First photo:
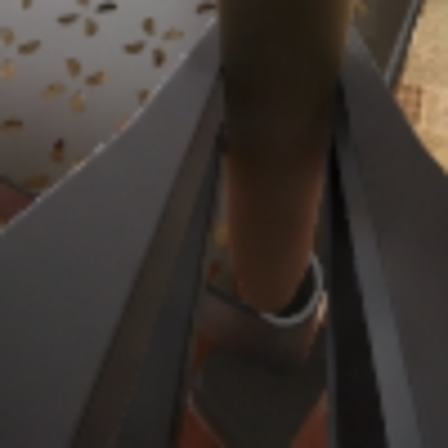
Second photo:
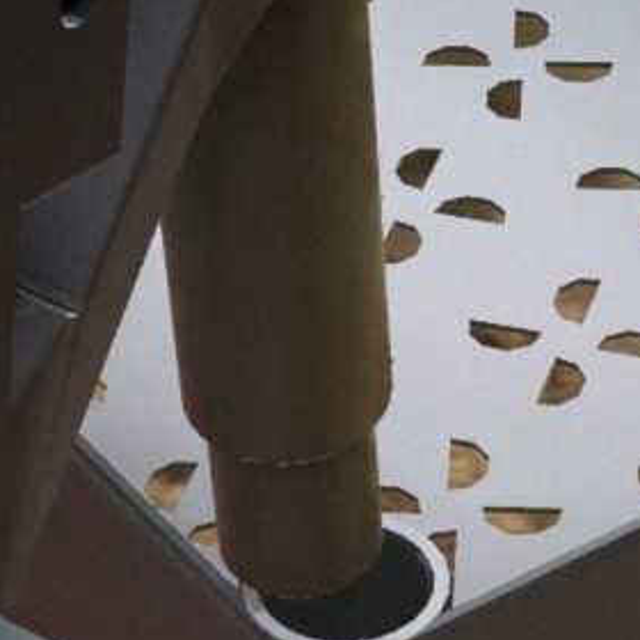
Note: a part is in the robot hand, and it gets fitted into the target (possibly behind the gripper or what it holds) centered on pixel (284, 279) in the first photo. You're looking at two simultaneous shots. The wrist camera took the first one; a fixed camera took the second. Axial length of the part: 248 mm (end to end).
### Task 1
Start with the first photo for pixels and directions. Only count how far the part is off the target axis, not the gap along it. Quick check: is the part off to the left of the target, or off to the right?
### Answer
It's off to the left.

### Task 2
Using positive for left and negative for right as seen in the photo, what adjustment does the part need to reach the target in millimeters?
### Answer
-3.8 mm

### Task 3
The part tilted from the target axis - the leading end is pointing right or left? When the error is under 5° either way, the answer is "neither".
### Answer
neither

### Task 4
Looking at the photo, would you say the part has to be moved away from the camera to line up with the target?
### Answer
Yes

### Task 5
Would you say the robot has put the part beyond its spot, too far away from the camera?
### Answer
No

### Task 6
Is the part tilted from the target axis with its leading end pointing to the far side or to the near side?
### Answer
Far side

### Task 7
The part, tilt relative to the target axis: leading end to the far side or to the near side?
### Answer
Far side
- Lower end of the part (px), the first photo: [267, 277]
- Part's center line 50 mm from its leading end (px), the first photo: [273, 187]
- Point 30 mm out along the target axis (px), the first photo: [288, 218]
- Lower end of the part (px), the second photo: [301, 542]
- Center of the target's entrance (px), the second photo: [346, 582]
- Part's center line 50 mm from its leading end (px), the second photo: [256, 63]
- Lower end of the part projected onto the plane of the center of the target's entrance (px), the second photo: [302, 571]
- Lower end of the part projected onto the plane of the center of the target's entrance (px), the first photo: [267, 283]

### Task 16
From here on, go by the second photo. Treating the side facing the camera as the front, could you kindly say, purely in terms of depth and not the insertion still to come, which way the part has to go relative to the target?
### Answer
Toward the front
